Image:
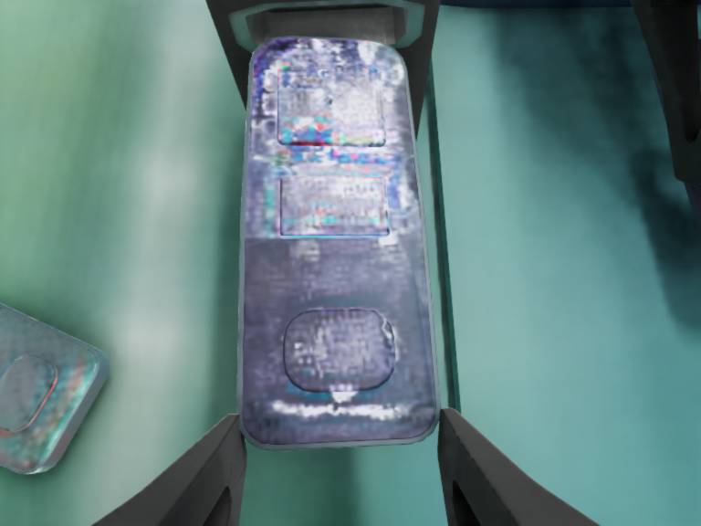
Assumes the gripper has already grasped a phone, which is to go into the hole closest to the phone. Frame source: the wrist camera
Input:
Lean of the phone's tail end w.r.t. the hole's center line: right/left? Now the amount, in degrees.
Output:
1° right
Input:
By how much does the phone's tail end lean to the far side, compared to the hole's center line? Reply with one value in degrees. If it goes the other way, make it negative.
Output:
1
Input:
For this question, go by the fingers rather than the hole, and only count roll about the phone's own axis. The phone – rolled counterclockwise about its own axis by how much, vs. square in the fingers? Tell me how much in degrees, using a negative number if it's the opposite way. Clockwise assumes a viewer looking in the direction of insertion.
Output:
-6
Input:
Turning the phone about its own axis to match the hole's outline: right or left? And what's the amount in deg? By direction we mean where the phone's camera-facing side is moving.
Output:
7° left
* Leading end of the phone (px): (328, 47)
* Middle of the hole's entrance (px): (327, 27)
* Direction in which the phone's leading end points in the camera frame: [-0.04, -0.94, 0.33]
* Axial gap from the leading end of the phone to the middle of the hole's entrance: 9 mm
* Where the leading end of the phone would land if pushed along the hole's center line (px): (327, 26)
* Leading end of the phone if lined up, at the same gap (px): (327, 48)
